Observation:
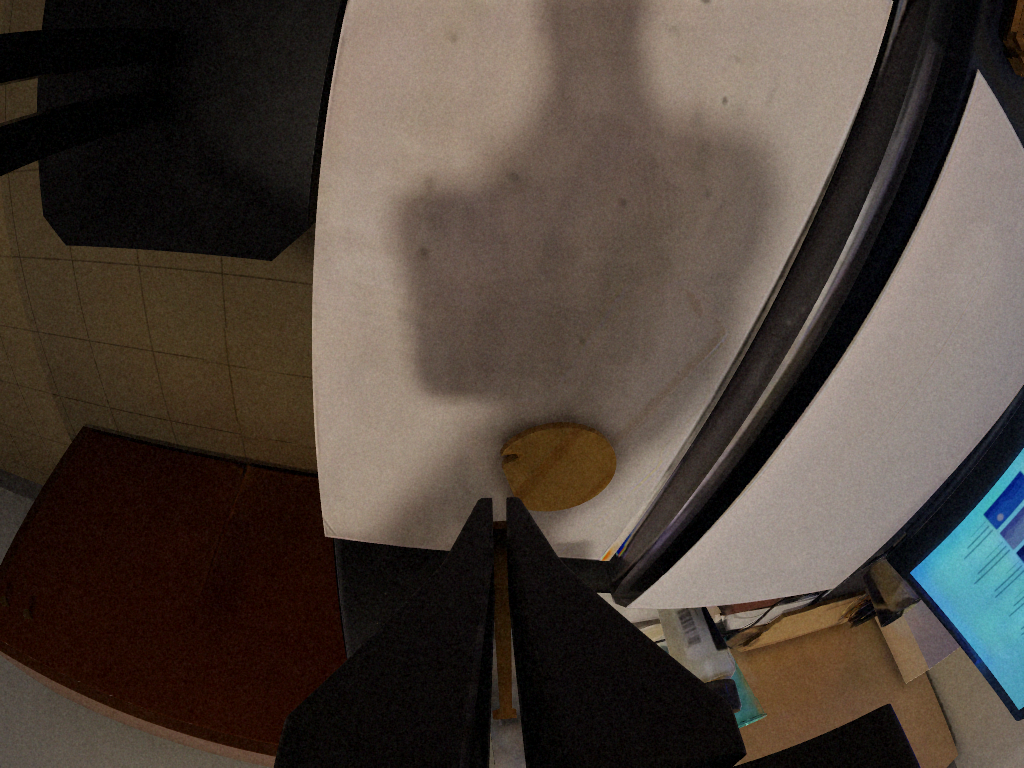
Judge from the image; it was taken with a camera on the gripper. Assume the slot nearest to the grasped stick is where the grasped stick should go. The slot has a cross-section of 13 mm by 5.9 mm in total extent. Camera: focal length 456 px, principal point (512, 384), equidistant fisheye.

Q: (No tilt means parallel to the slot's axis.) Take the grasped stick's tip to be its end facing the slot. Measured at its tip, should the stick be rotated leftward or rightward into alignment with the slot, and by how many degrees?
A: Rightward, 4°

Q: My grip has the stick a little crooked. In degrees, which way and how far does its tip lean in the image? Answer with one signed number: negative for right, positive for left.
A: 4°

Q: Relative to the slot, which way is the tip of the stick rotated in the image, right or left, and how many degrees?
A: Left, 4 degrees

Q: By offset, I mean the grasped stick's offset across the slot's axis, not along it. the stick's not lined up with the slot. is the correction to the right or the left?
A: to the right

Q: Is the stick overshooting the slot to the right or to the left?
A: left

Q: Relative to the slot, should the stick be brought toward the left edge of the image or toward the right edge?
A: It should be brought toward the right edge.

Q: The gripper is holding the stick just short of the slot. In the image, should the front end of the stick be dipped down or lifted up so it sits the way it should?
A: up

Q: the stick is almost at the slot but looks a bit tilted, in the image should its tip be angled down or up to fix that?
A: its tip should be angled up.

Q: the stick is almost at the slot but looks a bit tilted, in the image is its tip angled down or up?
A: its tip is angled down.
